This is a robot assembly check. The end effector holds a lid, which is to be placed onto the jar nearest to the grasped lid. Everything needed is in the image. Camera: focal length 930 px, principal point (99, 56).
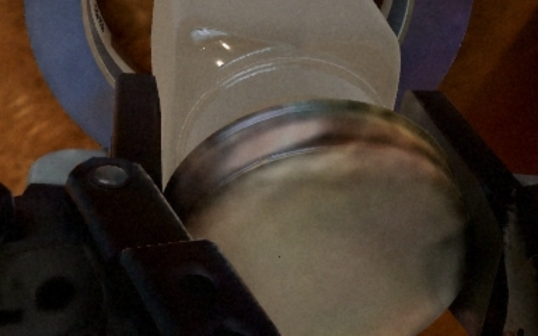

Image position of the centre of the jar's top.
(295, 191)
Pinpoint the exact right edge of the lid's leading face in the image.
(456, 180)
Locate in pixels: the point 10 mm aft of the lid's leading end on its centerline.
(318, 266)
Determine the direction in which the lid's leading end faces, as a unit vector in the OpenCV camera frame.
[0.00, -0.54, 0.84]
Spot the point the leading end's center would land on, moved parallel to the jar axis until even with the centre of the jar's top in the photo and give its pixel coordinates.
(289, 167)
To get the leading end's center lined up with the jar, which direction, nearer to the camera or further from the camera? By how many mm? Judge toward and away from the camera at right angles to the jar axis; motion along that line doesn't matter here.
further, 4.9 mm
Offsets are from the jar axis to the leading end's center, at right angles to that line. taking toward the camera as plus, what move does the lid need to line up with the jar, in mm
-4.9 mm
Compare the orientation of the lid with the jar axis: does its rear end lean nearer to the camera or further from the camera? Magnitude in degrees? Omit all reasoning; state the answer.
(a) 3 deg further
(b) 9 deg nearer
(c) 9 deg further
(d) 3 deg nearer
c
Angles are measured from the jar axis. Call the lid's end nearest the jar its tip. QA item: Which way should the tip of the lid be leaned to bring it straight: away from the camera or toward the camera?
The tip should be leaned 9° away from the camera.
